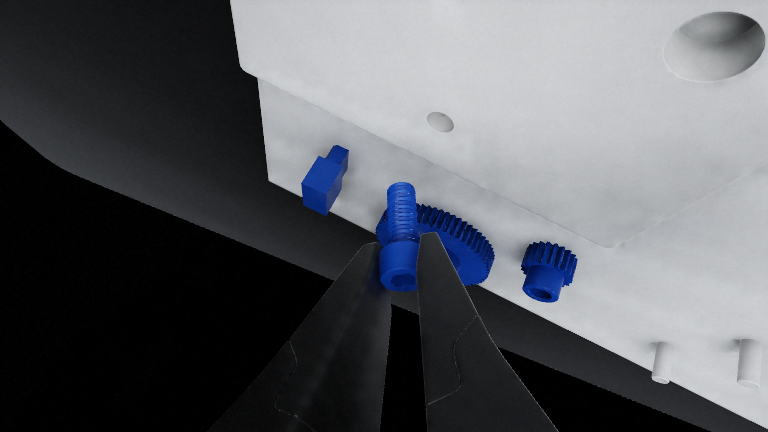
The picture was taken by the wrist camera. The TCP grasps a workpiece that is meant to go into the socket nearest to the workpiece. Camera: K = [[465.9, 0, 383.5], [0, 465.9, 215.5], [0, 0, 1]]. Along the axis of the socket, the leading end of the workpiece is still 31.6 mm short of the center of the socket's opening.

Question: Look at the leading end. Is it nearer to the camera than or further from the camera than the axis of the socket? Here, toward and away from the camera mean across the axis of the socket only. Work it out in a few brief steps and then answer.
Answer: Leading end at (401, 191), socket at (440, 122)
Gap along the axis ≈ 31.6 mm
Pushed straight in, it lands at (441, 112)
Its miss has a component of 10.1 px nearer to the camera
Scale that way ≈ 2.08 px/mm
Offset = 10.1 / 2.08 = 4.9 mm
Answer: nearer
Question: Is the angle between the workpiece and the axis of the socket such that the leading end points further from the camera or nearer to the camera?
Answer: further
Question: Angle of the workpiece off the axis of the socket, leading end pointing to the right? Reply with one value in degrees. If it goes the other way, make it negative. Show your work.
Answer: Leading end at (401, 191)
20 mm back along its center line: (403, 252)
If it were straight, that would be at (371, 250)
The difference has a component of 29.8 px to the right
At about 3.85 px/mm, that's 29.8 / 3.85 = 7.7 mm
Its rear end leans asin(7.7 / 20) = 23° that way, so its leading end points to the left
Answer: -23
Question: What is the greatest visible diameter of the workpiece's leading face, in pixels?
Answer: 29
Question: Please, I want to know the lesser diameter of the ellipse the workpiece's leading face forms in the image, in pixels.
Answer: 18
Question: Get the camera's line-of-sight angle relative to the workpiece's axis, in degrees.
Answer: 52
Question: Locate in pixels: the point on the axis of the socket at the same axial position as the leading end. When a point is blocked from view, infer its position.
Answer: (401, 200)
